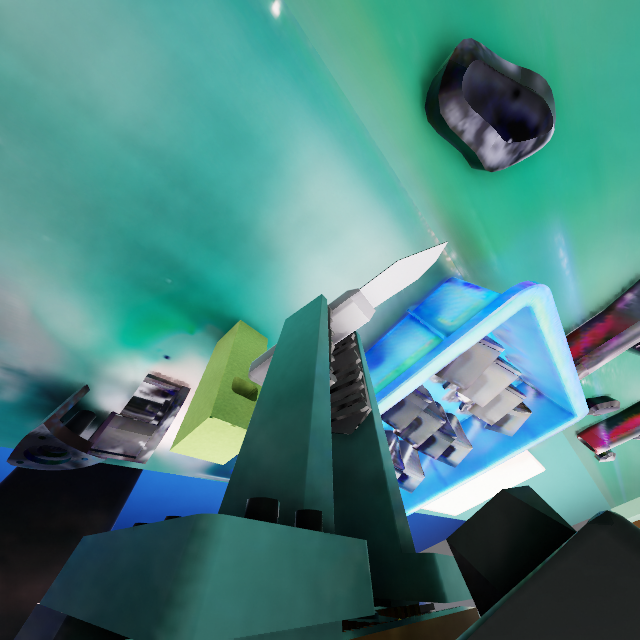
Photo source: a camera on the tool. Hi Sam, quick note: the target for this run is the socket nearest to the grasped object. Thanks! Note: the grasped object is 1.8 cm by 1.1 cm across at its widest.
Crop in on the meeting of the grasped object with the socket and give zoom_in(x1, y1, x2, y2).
zoom_in(190, 350, 300, 460)
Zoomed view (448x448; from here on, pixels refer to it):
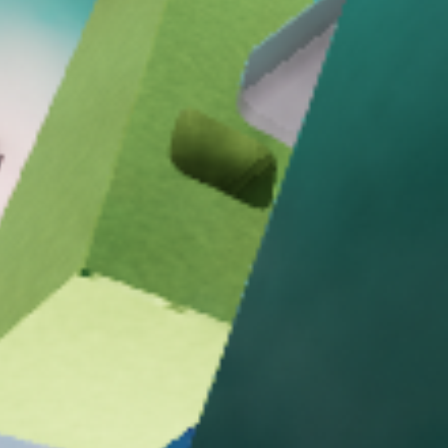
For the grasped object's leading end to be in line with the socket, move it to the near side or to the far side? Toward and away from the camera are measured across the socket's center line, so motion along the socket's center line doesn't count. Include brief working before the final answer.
Leading end at (277, 113), socket at (225, 158)
Gap along the axis ≈ 21.5 mm
Pushed straight in, it lands at (179, 196)
Its miss has a component of 59.7 px to the near side
Scale that way ≈ 4.82 px/mm
Offset = 59.7 / 4.82 = 12.4 mm
Final answer: far side
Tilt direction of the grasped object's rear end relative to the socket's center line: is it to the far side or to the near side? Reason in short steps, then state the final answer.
If it were straight, the grasped object would be seen about 54° from end-on
It's seen about 50° from end-on
Its rear end leans 54 - 50 = 4° to the near side, so its leading end points to the far side
Final answer: near side
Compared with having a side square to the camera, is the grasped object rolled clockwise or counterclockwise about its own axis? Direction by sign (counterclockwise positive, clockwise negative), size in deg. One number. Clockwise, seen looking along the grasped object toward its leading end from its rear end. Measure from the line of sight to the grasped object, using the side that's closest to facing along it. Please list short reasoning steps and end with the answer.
Across its leading end, its midline runs from (233, 88) to (318, 137)
Square to the camera, that would run from (246, 69) to (307, 158)
So it's rolled about 34° counterclockwise
Final answer: 34
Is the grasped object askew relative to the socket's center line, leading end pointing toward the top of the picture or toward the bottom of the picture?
up
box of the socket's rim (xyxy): [164, 101, 278, 216]
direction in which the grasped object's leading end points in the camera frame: [-0.77, 0.57, 0.28]
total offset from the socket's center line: 12.4 mm
